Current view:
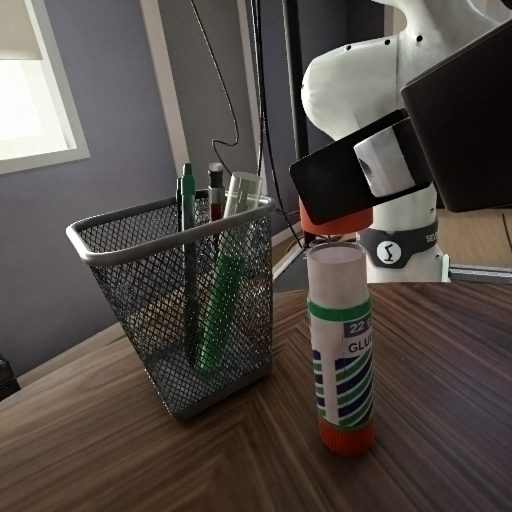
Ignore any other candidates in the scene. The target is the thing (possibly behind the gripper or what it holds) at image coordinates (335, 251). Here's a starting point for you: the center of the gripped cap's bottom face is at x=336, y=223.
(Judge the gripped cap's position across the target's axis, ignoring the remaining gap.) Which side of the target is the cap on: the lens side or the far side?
the lens side

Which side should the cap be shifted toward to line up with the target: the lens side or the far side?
the far side

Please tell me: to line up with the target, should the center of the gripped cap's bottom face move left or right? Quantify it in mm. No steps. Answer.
left, 1.0 mm

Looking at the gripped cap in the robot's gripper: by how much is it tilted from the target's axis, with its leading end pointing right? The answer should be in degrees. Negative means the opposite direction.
0

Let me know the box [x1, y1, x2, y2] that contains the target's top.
[306, 241, 366, 263]

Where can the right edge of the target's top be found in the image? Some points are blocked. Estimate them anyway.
x=366, y=250

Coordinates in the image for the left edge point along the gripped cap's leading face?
x=301, y=226

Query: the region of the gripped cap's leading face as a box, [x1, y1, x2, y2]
[301, 213, 373, 235]

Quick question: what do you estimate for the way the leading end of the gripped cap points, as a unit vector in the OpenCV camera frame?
[0.14, 0.92, 0.36]

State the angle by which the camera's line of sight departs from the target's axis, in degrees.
68 degrees

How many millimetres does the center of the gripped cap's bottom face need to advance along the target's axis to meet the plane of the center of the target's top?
12.9 mm

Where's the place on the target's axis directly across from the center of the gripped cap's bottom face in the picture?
x=333, y=220

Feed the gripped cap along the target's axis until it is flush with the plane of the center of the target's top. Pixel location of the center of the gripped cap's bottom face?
x=338, y=255

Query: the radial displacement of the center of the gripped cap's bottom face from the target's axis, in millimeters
4.2 mm
